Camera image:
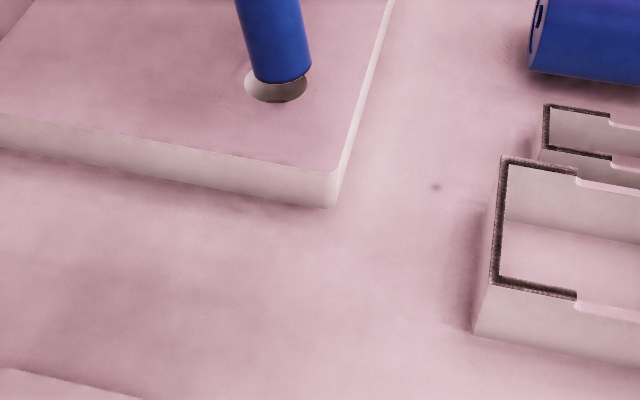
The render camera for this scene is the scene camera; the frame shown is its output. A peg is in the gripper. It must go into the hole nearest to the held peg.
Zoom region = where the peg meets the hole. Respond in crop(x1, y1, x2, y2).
crop(170, 0, 370, 200)
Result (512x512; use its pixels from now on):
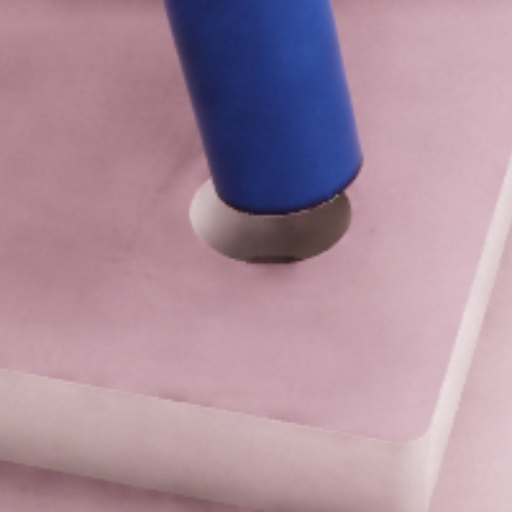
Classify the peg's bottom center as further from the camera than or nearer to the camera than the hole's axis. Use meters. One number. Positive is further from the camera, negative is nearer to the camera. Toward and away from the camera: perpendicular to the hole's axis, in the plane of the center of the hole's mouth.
-0.0032
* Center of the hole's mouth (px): (270, 211)
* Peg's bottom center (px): (289, 172)
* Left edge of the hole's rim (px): (190, 211)
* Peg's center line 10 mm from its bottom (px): (269, 91)
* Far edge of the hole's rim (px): (270, 161)
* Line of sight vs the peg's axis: 56°
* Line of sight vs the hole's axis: 51°
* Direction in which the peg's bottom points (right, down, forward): [0.16, 0.70, 0.70]
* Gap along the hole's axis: 0.0077 m
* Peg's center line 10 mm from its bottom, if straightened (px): (288, 93)
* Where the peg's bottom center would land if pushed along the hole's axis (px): (289, 230)
